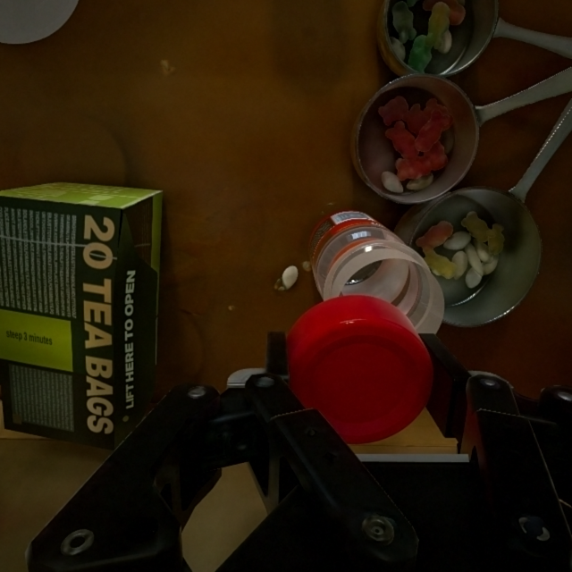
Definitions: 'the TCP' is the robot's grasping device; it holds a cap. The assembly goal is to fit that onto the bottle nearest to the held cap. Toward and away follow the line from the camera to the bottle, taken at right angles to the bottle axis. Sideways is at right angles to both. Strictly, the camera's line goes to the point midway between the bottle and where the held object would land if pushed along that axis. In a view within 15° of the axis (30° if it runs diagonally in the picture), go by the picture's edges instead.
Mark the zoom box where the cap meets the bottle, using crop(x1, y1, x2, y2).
crop(220, 170, 520, 470)
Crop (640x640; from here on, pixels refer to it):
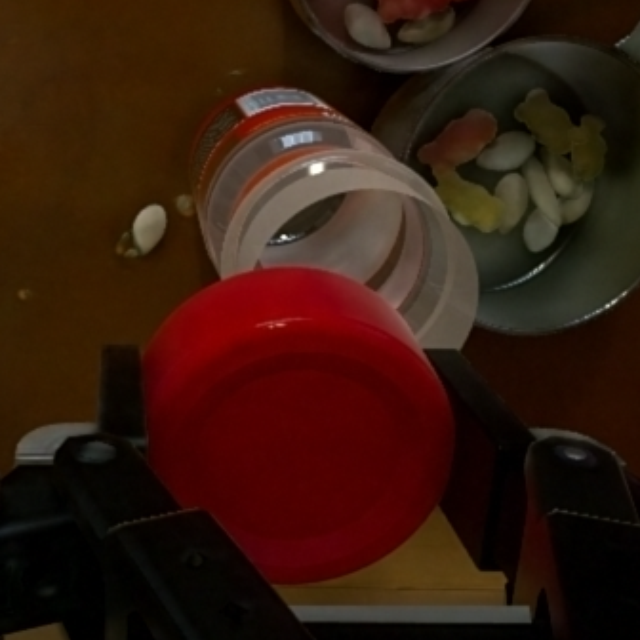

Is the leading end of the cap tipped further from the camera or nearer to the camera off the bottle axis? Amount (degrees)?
nearer, 4.1°

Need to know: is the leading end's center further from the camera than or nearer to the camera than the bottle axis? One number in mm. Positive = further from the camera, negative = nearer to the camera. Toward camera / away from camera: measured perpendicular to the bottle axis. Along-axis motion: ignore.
3

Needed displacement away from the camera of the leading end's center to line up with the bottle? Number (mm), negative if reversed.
-3

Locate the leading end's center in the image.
[279, 399]

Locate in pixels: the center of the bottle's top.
[341, 271]

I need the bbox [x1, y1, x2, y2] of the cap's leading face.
[134, 266, 424, 517]

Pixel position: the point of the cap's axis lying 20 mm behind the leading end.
[298, 464]

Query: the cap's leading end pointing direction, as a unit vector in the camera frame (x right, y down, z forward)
[-0.01, -0.37, 0.93]

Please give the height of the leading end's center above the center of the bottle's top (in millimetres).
35 mm

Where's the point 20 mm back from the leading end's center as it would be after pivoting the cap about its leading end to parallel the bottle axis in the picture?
[298, 456]

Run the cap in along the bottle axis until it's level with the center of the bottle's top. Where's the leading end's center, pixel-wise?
[254, 325]

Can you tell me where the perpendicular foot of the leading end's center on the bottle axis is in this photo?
[385, 335]
